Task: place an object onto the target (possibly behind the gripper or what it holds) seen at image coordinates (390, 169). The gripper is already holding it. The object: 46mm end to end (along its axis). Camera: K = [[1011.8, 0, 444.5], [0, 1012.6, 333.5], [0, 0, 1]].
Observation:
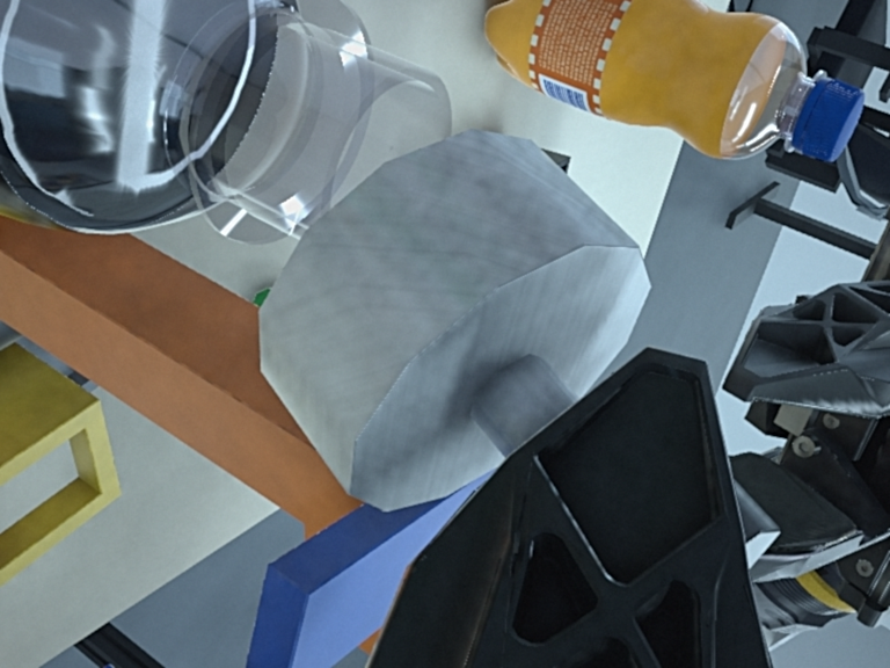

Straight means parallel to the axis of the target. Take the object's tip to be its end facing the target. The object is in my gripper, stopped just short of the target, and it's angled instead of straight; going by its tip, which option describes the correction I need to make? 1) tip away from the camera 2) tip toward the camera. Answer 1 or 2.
2

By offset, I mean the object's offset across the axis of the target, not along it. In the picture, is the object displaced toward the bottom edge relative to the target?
Yes

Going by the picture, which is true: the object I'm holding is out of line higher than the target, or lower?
lower

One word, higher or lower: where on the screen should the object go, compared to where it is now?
higher

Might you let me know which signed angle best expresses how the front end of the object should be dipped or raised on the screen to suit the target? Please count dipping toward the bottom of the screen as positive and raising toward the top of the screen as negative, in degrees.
+19.3°

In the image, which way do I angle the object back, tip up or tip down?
Tip down

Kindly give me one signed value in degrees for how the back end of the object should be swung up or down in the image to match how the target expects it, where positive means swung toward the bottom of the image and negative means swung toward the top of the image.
-19.3°

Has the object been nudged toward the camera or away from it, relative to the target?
Toward it
